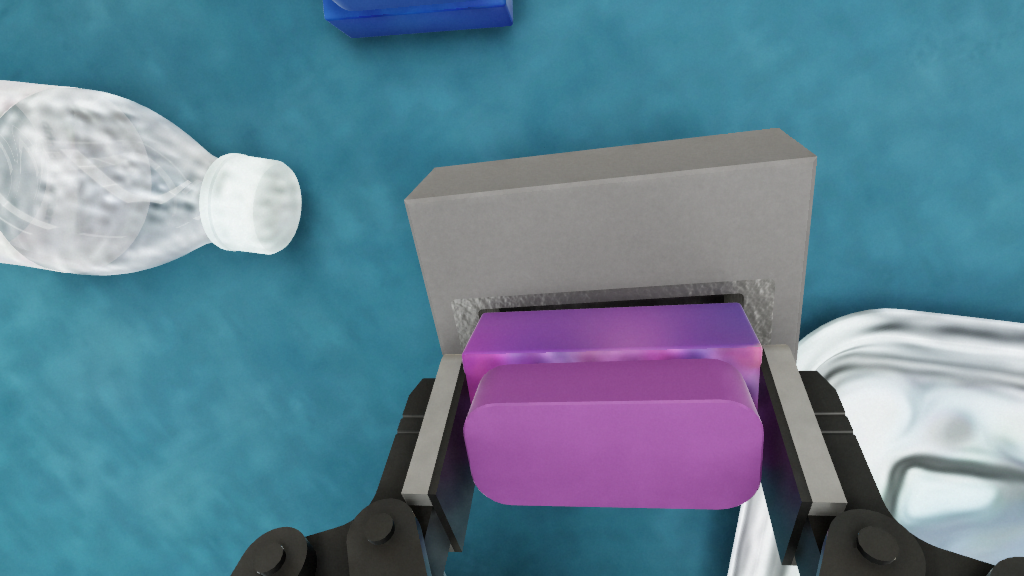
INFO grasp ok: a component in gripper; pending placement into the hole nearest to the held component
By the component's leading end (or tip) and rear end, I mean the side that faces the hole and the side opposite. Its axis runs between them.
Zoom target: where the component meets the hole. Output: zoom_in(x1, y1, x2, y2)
zoom_in(350, 66, 860, 576)
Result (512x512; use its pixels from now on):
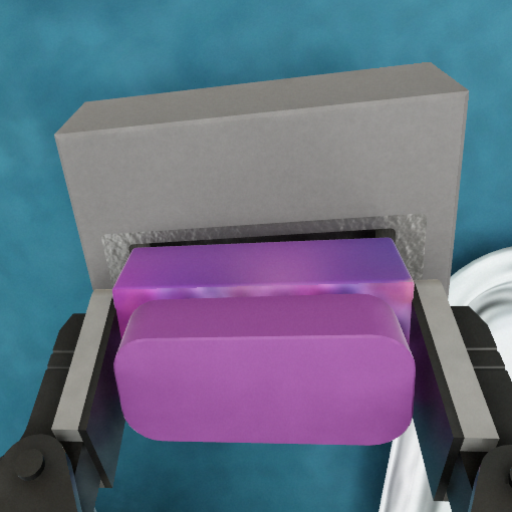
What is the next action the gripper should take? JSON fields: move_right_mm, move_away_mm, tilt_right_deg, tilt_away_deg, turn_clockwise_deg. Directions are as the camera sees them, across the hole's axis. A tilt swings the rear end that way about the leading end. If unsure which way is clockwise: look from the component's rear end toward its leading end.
{"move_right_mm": 0.2, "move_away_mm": 0.4, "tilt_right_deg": 0, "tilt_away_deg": 5, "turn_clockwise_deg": -1}
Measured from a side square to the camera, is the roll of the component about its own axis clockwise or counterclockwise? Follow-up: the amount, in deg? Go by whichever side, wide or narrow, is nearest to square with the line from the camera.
1.3 degrees counterclockwise
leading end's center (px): (259, 296)
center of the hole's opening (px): (260, 292)
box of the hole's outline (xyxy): [127, 227, 395, 345]
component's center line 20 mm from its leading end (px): (261, 344)
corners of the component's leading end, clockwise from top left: (131, 246), (392, 235), (386, 346), (147, 348)
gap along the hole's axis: 2.4 mm
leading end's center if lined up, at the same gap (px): (260, 297)
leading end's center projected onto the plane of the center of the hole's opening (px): (259, 291)
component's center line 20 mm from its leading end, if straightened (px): (261, 350)
